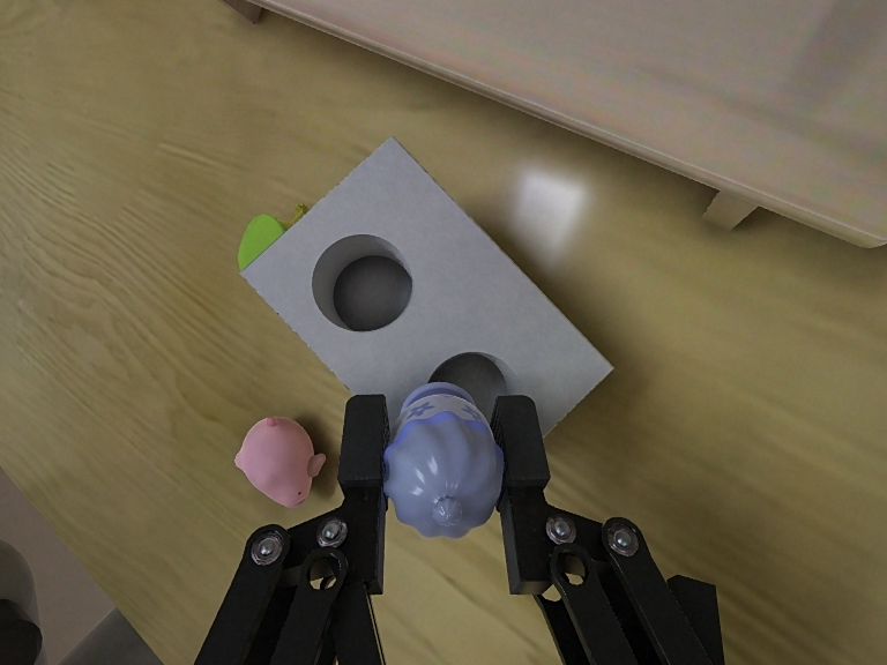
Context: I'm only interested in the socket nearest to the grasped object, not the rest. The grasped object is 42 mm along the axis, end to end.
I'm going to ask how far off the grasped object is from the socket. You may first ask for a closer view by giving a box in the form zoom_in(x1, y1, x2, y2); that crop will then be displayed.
zoom_in(270, 250, 550, 530)
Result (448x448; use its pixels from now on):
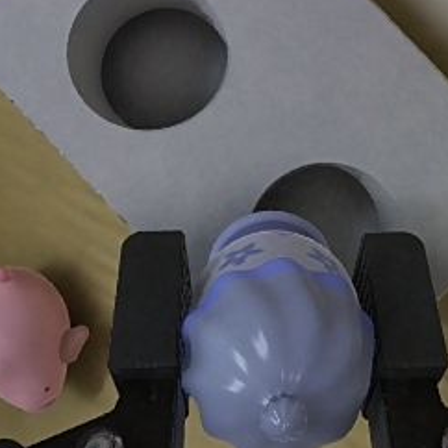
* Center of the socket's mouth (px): (326, 242)
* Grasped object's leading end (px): (270, 270)
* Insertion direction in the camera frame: [-0.03, 0.05, 1.00]
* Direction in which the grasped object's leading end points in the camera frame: [-0.04, -0.18, 0.98]
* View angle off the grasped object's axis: 22°
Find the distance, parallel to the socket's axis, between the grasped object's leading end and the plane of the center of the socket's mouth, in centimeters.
Can't tell exactly from nearly end-on: probably 0.00 to 0.60 cm. A look from the side would settle it.
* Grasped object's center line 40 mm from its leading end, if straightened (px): (278, 329)
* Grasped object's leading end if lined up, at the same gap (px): (329, 245)
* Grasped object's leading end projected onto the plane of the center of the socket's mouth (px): (270, 265)
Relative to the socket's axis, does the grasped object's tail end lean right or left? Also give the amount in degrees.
Right, 1°
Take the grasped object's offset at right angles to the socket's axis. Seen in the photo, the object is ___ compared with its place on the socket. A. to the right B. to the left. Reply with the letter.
B
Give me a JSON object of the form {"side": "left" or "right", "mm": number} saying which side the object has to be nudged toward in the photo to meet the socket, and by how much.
{"side": "right", "mm": 9.4}
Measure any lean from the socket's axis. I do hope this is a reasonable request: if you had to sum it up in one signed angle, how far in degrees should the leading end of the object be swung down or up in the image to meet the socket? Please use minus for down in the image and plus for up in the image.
-13°
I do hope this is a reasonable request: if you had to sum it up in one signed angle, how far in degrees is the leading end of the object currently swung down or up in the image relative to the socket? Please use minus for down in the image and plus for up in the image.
+13°
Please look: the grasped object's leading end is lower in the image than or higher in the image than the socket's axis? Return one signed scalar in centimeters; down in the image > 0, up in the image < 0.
+0.38
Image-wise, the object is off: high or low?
Low
